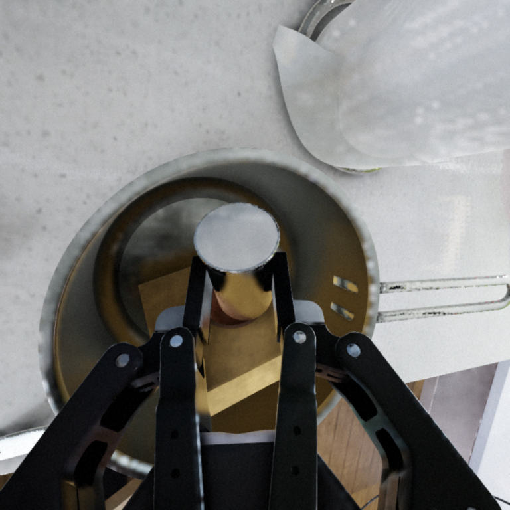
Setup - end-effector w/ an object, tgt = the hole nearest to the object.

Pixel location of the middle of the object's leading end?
(245, 294)
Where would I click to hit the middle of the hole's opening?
(233, 301)
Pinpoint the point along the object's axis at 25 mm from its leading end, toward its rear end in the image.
(242, 274)
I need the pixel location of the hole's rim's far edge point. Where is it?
(231, 282)
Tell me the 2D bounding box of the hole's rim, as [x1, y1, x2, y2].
[206, 282, 261, 325]
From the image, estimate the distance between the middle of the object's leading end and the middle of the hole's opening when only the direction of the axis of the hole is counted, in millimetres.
5
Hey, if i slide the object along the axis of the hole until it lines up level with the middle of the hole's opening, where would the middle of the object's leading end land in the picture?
(245, 300)
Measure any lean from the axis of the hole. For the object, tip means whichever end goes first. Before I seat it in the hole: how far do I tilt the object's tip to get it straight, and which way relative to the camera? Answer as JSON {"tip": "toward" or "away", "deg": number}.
{"tip": "toward", "deg": 17.5}
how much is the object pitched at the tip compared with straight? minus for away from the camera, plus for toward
-17.5°
